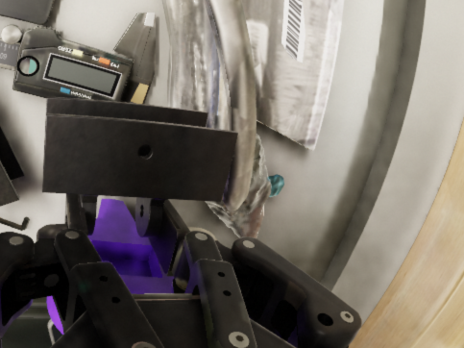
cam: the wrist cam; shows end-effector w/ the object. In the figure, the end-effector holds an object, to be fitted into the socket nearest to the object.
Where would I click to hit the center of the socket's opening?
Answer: (124, 258)

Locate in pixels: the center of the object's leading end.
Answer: (113, 232)

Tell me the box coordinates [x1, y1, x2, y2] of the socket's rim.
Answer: [87, 239, 163, 277]

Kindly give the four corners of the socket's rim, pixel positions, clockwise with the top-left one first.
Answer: (87, 239), (153, 245), (163, 277), (90, 272)

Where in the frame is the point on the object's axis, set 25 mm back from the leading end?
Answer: (121, 184)

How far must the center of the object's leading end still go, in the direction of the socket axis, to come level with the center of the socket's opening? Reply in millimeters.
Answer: 20 mm

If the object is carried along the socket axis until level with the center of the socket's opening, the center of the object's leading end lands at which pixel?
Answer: (105, 264)

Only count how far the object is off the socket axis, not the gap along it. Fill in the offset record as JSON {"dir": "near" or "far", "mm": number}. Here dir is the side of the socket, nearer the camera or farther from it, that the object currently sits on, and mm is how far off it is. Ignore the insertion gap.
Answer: {"dir": "near", "mm": 9}

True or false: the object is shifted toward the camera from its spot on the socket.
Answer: True

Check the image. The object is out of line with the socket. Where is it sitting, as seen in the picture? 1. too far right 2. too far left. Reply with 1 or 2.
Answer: 2

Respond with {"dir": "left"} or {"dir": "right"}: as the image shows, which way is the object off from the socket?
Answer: {"dir": "left"}

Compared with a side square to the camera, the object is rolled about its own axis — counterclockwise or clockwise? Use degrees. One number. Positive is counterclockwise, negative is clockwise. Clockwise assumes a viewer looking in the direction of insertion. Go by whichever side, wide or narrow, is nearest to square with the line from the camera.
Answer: 14

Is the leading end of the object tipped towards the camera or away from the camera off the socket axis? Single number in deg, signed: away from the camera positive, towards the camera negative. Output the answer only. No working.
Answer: -3

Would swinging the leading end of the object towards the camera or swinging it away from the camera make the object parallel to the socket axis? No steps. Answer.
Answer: Away

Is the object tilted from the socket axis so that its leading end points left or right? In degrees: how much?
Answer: 4 degrees right

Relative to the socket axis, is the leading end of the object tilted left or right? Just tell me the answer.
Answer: Right

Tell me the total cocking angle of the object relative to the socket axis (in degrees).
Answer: 5
